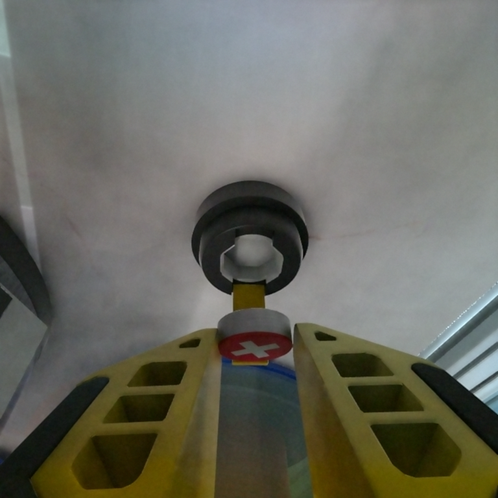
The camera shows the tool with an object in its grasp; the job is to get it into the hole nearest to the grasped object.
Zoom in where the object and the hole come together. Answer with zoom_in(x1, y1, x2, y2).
zoom_in(110, 90, 400, 380)
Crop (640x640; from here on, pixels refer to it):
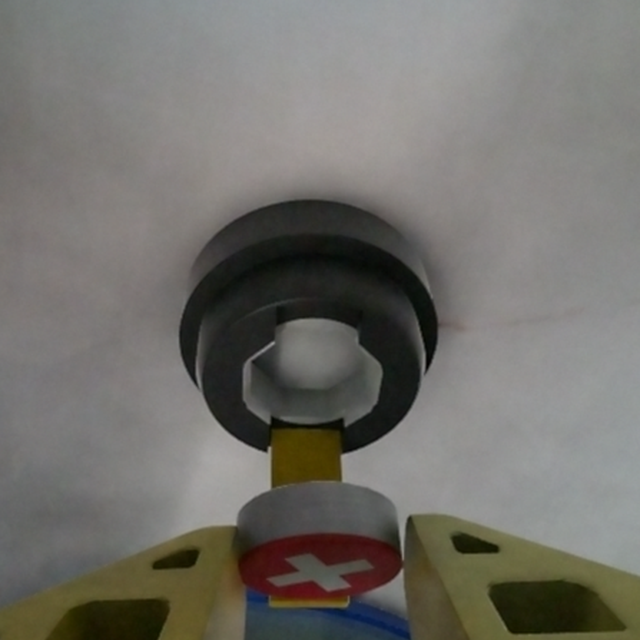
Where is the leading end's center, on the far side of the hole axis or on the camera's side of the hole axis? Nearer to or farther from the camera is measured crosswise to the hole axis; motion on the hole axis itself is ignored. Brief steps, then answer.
Leading end at [316, 516], hole at [312, 379]
Gap along the axis ≈ 38.6 mm
Pushed straight in, it lands at [306, 339]
Its miss has a component of 40.5 px towards the camera
Scale that way ≈ 4.15 px/mm
Offset = 40.5 / 4.15 = 9.8 mm
So: Camera's side
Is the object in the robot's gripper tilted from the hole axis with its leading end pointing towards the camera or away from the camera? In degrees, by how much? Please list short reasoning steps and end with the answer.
Leading end at [316, 516]
10 mm back along its center line: [320, 588]
If it were straight, that would be at [320, 580]
The difference has a component of 10.1 px away from the camera
At about 4.35 px/mm, that's 10.1 / 4.35 = 2.3 mm
Its back end leans asin(2.3 / 10) = 13° that way, so its leading end points towards the camera
So: Towards, 13°
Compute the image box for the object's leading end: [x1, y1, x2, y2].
[237, 480, 397, 546]
